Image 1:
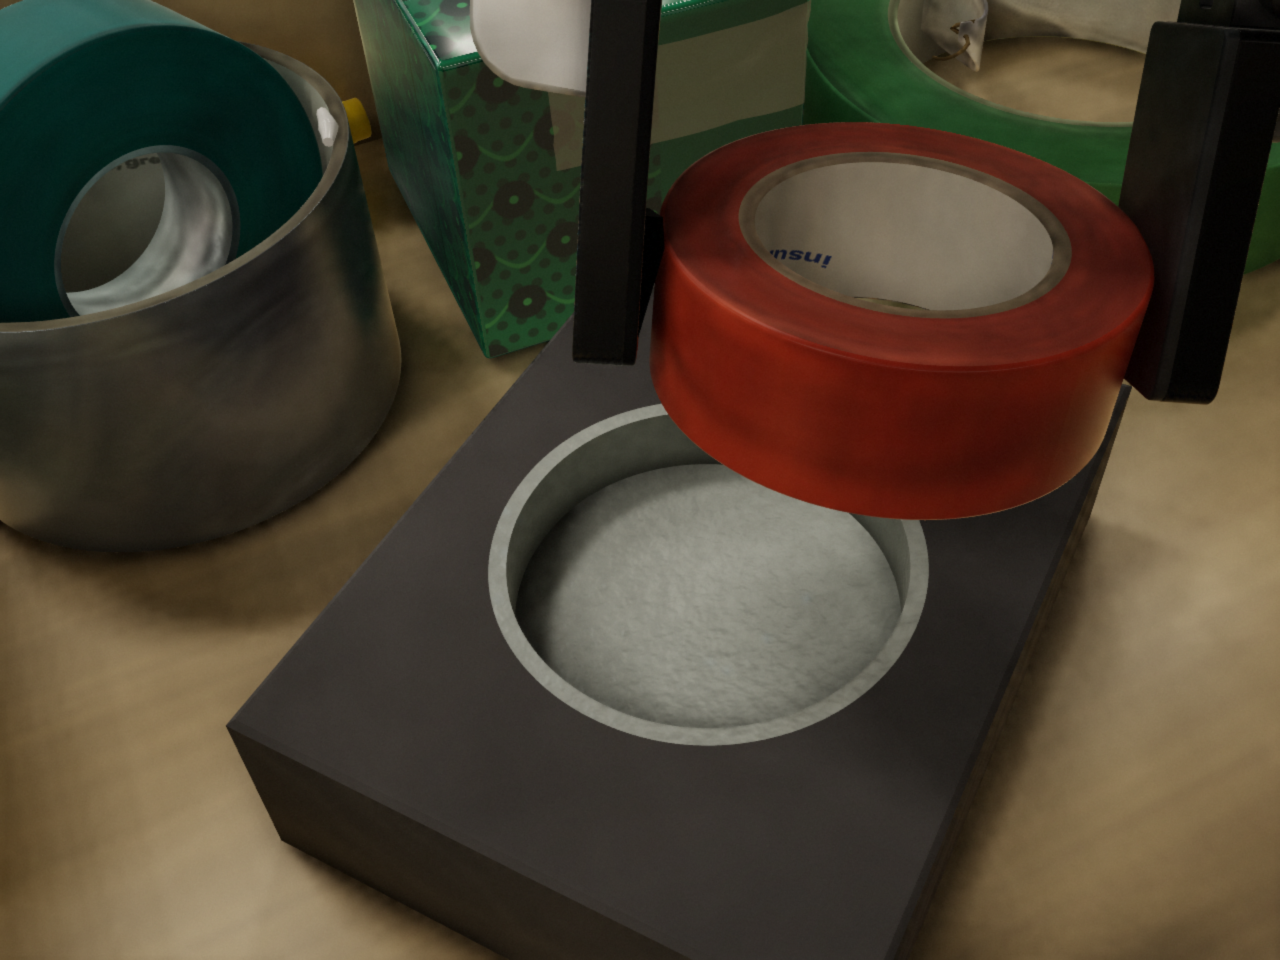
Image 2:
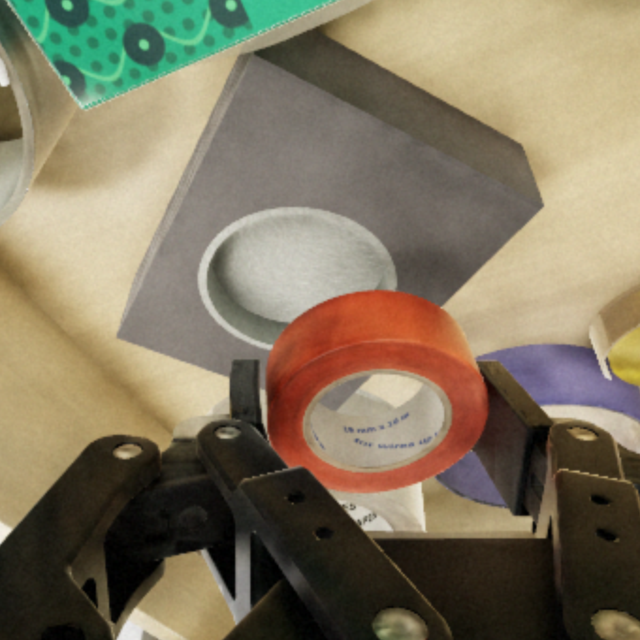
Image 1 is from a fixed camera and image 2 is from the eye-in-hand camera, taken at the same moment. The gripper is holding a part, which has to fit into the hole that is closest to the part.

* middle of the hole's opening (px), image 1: [707, 553]
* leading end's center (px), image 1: [876, 372]
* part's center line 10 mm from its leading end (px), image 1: [890, 299]
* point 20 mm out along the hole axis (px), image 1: [707, 452]
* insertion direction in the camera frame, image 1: [0.03, 0.67, 0.74]
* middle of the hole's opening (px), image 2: [296, 288]
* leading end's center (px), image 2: [366, 372]
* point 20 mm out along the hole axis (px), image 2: [293, 337]
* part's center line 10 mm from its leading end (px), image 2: [371, 398]
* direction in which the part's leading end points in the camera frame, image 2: [-0.01, -0.63, 0.78]
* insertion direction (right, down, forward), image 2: [0.06, -0.73, 0.68]
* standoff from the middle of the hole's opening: 32.2 mm
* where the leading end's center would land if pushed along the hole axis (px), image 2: [362, 288]
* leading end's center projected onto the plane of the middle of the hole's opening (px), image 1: [853, 546]
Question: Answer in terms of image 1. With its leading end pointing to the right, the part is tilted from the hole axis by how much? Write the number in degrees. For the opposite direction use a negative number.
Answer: -3.6
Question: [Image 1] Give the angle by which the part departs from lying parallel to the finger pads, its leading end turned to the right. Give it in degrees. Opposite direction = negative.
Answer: +0.3
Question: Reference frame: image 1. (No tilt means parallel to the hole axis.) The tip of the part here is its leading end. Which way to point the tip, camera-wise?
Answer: Away from the camera.
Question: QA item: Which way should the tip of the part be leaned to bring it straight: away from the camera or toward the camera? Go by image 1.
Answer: The tip should be leaned 9.0° away from the camera.
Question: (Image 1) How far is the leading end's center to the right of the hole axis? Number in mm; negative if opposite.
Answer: +19.5
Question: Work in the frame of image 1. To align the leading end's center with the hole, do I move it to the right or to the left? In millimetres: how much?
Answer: 19.5 mm left
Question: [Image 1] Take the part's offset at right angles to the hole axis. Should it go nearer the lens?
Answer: Yes
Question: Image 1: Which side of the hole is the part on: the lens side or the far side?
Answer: the far side
